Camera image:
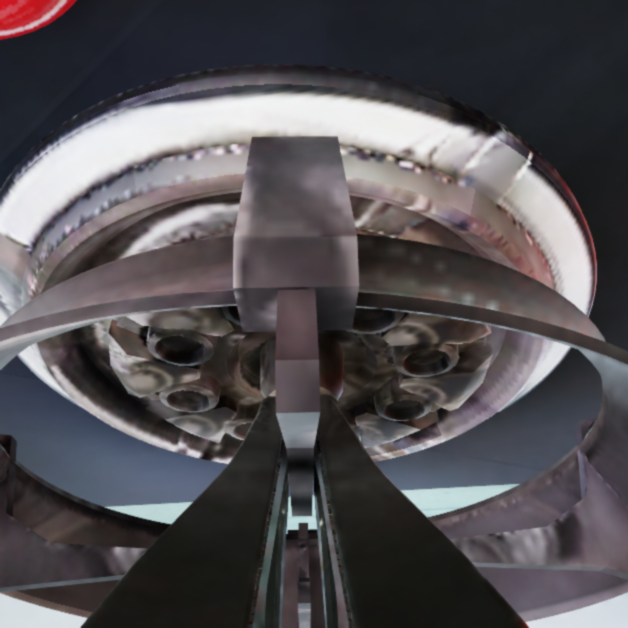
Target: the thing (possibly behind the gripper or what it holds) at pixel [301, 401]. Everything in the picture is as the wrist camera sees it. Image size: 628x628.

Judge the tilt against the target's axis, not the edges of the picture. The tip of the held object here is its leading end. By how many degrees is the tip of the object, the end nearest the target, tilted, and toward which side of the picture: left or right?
2° to the left

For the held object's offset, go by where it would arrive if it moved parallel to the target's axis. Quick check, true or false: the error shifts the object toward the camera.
True
